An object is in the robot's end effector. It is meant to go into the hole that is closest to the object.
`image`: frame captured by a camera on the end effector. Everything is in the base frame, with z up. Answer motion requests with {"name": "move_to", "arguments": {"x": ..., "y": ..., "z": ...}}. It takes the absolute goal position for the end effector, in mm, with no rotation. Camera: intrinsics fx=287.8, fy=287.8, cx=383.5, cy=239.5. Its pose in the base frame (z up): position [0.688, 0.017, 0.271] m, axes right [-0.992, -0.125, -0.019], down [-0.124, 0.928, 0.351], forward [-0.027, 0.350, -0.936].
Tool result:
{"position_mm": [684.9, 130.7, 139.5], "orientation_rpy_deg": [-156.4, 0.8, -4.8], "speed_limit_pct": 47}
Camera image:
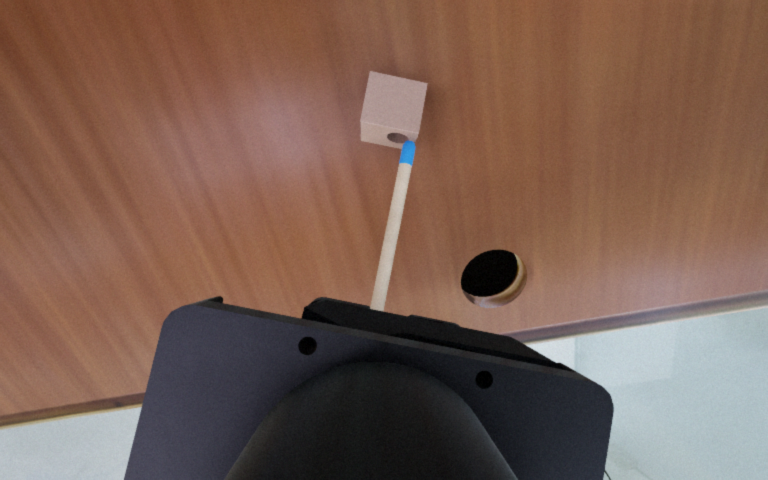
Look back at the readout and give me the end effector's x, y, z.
[684.9, 130.7, 139.5]

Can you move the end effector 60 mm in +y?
{"name": "move_to", "arguments": {"x": 684.9, "y": 190.7, "z": 139.5}}
